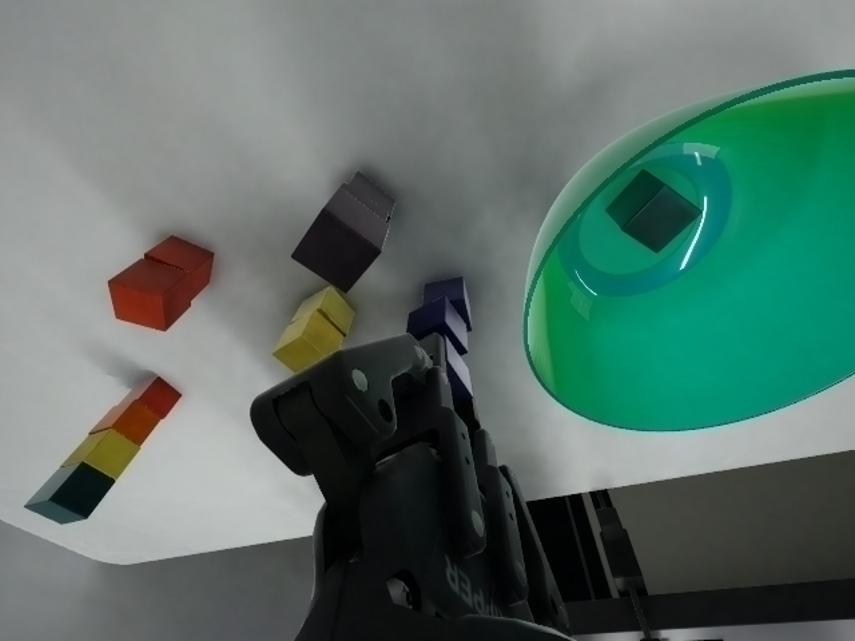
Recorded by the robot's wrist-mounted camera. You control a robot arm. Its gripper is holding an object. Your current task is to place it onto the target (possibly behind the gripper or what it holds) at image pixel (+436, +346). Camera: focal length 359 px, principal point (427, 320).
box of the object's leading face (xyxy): [403, 333, 468, 389]
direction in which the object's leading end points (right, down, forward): [0.00, -0.44, 0.90]
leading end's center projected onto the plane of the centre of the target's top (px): (436, 353)
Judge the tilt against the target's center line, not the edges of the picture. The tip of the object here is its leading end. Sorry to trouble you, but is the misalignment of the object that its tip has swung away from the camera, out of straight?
Yes
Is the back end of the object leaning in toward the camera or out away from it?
toward
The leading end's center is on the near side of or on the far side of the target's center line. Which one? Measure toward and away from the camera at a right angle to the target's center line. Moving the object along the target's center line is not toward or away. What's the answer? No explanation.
far side
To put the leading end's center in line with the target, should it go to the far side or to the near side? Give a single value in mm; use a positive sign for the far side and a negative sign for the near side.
-4.7
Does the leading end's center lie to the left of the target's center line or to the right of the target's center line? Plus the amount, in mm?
right, 0.2 mm
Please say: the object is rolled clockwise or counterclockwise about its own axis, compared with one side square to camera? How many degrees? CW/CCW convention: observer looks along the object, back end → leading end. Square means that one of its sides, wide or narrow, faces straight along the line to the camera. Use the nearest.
counterclockwise, 29°
